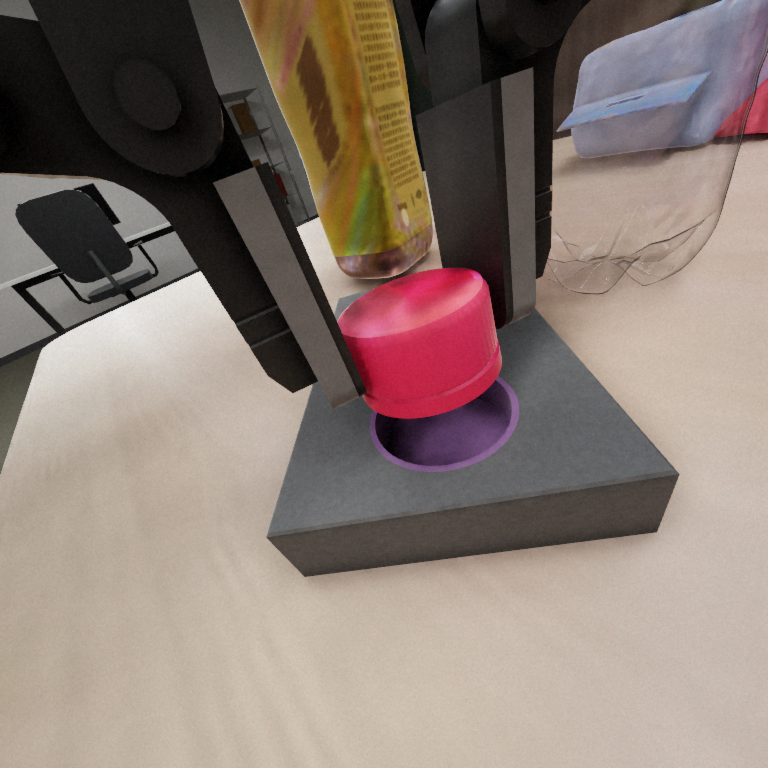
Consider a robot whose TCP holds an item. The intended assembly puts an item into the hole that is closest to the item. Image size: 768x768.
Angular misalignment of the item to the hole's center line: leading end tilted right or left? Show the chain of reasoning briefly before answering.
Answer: Leading end at [428, 370]
10 mm back along its center line: [416, 329]
If it were straight, that would be at [417, 329]
The difference has a component of 1.7 px left
At about 5.13 px/mm, that's 1.7 / 5.13 = 0.3 mm
Its tail end leans asin(0.3 / 10) = 2° that way, so its leading end points right
Answer: Right

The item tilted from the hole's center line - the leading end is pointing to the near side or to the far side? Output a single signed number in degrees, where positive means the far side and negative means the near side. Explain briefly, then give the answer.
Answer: Leading end at [428, 370]
10 mm back along its center line: [416, 329]
If it were straight, that would be at [417, 329]
The difference has a component of 1.3 px to the far side
At about 2.39 px/mm, that's 1.3 / 2.39 = 0.5 mm
Its tail end leans asin(0.5 / 10) = 3° that way, so its leading end points to the near side
Answer: -3

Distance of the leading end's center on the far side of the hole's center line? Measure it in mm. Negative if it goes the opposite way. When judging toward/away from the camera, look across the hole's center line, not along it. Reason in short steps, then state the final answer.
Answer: Leading end at [428, 370], hole at [439, 409]
Gap along the axis ≈ 13.7 mm
Pushed straight in, it lands at [439, 415]
Its miss has a component of 6.2 px to the near side
Scale that way ≈ 2.84 px/mm
Offset = 6.2 / 2.84 = 2.2 mm
Answer: -2.2

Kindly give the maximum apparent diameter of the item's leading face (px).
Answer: 144 px

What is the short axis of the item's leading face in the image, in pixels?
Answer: 77 px

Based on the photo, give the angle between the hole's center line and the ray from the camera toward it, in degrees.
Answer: 48 degrees

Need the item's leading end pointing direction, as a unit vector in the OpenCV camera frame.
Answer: [0.31, 0.79, 0.53]
